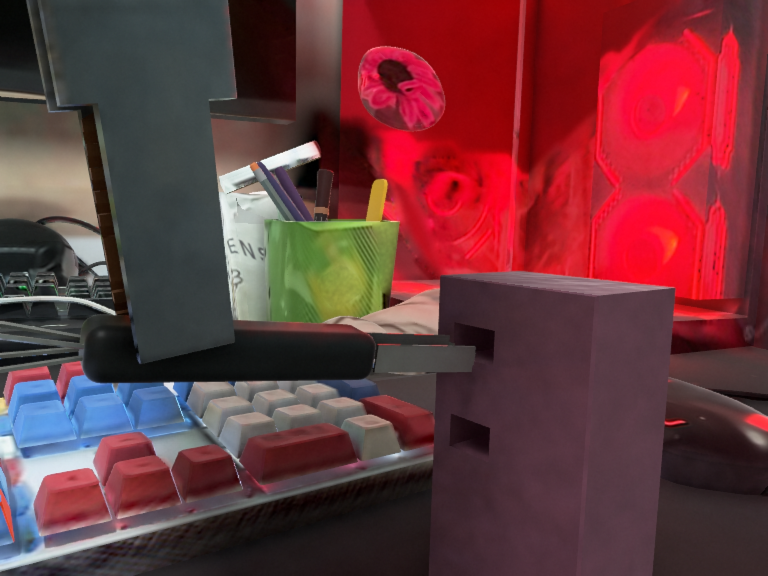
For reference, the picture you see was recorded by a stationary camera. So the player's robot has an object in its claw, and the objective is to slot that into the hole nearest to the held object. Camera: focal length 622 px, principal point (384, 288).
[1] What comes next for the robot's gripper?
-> Swing the object's back end 8 degrees toward the bottom of the picture and 6 degrees toward the viewer, pivoting on its leading end. Turn it 5 degrees anticlockwise, as seen from its back end. Shift the object 1.7 mm toward the top of the picture and 2.2 mm toward the viewer. Then guide it straight in.
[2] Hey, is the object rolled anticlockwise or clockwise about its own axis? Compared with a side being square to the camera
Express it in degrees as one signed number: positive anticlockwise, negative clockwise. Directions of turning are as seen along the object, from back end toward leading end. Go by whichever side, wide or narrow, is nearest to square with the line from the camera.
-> -16
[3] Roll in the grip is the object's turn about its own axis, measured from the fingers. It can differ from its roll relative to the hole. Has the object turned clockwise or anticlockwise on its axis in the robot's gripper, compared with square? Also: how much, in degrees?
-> Anticlockwise, 1 degree
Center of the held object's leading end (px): (461, 353)
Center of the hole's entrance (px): (473, 343)
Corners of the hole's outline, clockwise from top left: (454, 322), (494, 330), (493, 366), (453, 355)
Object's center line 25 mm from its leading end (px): (370, 351)
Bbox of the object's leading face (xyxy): [446, 335, 477, 372]
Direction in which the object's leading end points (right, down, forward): [0.85, 0.07, 0.52]
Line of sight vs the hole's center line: 44 degrees
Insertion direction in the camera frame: [0.78, -0.05, 0.62]
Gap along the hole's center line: 2.2 mm
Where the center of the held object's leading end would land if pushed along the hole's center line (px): (467, 351)
